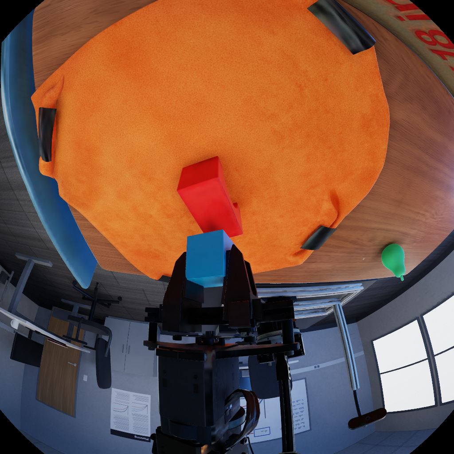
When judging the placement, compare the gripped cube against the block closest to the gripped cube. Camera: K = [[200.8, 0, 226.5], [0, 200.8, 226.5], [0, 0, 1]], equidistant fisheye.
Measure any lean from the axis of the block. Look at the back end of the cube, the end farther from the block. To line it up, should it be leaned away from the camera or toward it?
Toward it
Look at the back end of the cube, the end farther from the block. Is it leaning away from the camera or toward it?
Away
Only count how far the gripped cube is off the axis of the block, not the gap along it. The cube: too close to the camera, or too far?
Too far
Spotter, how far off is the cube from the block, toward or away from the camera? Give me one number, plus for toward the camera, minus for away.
-11.1 mm
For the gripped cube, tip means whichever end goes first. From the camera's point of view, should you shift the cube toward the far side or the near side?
The near side
